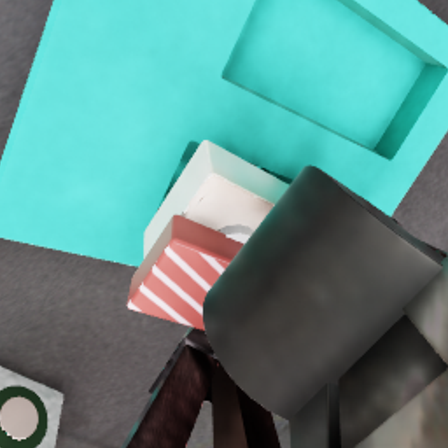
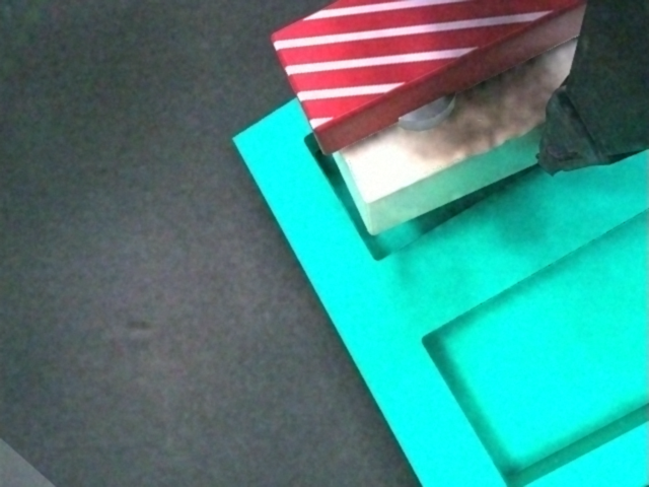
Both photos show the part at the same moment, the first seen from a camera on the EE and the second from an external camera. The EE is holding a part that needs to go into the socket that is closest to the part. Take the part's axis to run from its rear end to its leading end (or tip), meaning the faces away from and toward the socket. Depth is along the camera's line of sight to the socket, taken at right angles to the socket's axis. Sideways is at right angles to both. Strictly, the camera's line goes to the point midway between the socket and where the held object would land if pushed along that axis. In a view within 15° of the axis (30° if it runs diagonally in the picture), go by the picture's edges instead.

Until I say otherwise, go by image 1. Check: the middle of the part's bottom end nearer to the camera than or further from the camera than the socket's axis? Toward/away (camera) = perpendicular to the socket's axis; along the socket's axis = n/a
nearer
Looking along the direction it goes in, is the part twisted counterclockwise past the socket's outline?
No.
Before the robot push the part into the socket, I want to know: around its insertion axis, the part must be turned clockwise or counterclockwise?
Counterclockwise
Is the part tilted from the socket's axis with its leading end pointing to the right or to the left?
right
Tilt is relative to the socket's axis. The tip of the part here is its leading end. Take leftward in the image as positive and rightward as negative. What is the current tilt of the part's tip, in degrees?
-7°
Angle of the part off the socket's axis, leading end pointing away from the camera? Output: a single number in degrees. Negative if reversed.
0
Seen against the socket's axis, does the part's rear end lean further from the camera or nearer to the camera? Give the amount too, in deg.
0 degrees
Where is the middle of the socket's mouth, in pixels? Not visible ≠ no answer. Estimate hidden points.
[262, 221]
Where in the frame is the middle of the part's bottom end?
[269, 230]
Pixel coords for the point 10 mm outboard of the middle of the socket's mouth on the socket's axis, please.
[270, 237]
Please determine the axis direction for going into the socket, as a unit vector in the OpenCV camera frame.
[-0.30, -0.42, 0.86]
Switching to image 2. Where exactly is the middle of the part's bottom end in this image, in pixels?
[487, 104]
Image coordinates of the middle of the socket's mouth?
[465, 120]
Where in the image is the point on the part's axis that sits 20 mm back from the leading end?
[495, 49]
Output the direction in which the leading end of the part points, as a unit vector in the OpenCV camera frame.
[0.20, 0.28, 0.94]
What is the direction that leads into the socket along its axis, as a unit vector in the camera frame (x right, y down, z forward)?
[0.21, 0.16, 0.96]
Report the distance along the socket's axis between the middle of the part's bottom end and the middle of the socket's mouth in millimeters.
12 mm
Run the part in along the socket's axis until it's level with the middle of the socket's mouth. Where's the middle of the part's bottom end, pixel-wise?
[483, 124]
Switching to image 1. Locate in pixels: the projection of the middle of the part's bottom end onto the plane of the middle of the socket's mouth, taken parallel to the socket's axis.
[259, 212]
